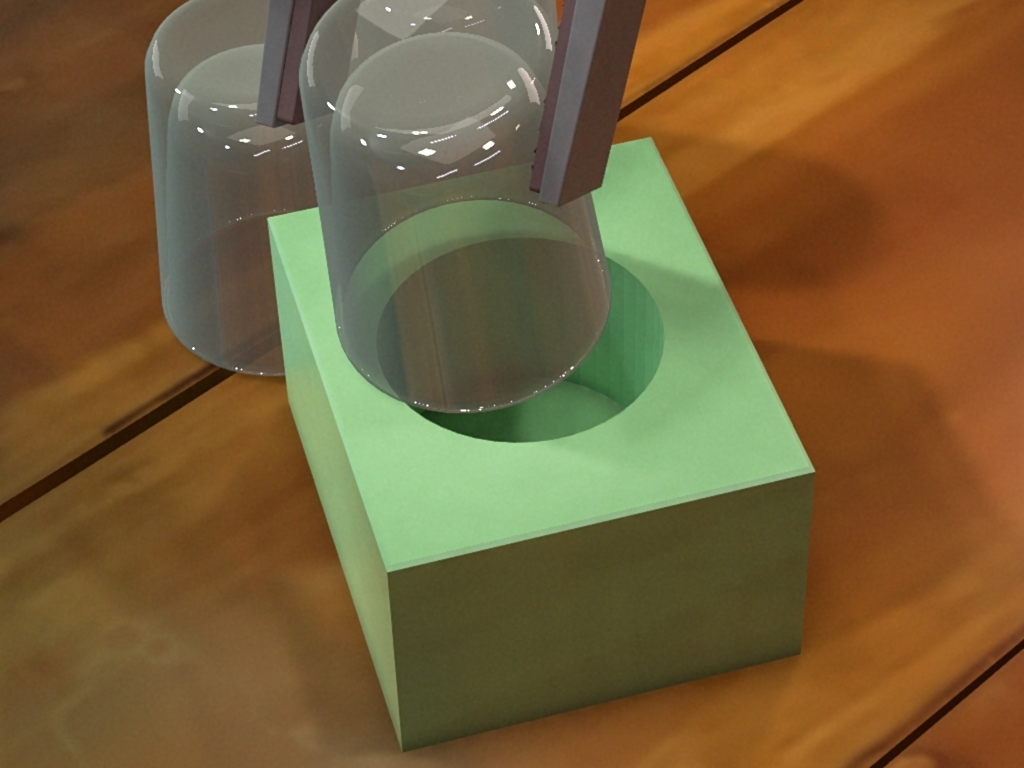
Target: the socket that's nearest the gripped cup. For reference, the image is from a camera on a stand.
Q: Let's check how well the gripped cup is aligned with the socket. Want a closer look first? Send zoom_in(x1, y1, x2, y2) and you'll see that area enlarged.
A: zoom_in(120, 0, 740, 620)
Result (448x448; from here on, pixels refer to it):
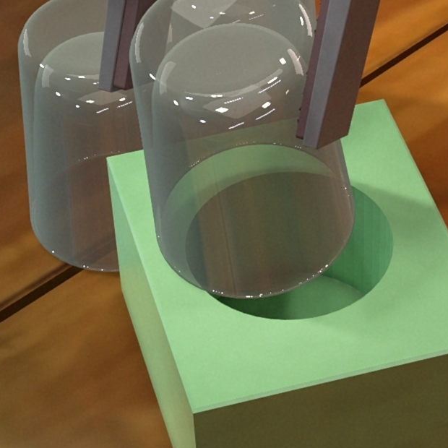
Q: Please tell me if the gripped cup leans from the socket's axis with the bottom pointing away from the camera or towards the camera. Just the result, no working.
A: away
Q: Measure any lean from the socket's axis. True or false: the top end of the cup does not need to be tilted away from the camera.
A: False
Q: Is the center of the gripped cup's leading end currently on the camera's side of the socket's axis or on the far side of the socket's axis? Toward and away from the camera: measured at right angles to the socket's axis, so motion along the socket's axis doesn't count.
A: far side
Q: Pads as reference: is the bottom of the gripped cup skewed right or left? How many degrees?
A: right, 1 degree
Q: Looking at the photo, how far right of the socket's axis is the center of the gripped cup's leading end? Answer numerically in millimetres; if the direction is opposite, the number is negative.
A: -8
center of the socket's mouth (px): [289, 243]
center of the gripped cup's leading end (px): [255, 218]
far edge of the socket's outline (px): [285, 171]
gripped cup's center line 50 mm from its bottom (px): [230, 83]
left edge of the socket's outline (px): [185, 247]
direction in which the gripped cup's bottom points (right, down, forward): [0.10, 0.59, 0.80]
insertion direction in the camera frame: [0.02, 0.69, 0.72]
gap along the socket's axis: 4 mm
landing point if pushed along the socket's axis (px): [255, 229]
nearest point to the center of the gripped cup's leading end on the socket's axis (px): [288, 232]
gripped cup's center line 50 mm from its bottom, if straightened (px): [248, 62]
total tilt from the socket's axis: 9 degrees
